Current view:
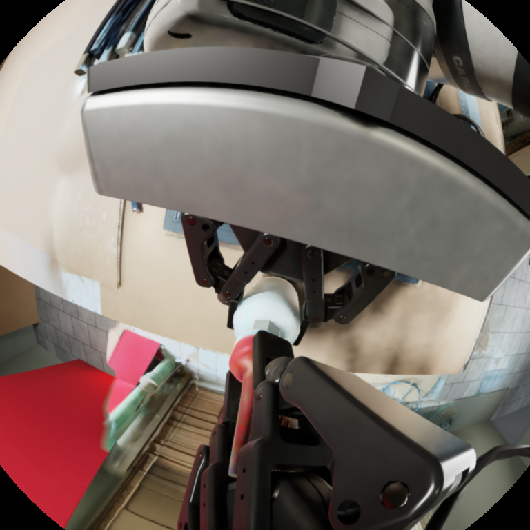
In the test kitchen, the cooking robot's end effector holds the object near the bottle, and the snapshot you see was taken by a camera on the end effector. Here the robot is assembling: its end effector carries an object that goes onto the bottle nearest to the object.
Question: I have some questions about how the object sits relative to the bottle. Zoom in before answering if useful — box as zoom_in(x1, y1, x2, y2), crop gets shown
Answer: zoom_in(170, 270, 340, 440)
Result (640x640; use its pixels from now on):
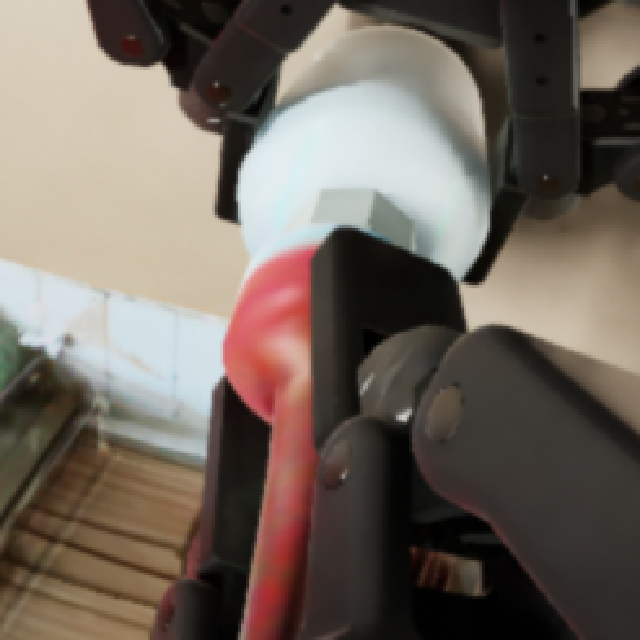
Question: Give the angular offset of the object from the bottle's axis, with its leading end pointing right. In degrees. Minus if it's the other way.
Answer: -2
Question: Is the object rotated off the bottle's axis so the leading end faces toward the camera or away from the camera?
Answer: toward
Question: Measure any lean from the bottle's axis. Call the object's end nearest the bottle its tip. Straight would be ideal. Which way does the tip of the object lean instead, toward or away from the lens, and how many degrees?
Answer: Toward the lens, 8°
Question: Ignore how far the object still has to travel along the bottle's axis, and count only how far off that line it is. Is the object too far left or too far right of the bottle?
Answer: left
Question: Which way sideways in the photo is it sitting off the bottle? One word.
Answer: left
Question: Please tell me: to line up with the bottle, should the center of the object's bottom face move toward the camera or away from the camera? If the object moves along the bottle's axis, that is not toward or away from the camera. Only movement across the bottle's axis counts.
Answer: away
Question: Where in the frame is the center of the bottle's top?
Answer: (343, 285)
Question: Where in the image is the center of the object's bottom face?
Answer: (334, 300)
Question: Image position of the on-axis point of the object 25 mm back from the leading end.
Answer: (314, 408)
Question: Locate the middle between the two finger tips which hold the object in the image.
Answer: (330, 331)
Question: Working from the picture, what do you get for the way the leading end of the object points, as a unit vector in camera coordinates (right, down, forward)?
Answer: [0.09, -0.30, 0.95]
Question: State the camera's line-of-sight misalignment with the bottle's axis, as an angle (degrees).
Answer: 30°
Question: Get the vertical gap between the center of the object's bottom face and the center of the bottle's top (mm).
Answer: 8.8 mm
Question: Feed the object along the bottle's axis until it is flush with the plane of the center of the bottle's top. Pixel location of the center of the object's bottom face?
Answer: (340, 274)
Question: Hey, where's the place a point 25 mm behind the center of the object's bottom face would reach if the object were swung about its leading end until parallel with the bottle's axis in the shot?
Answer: (312, 389)
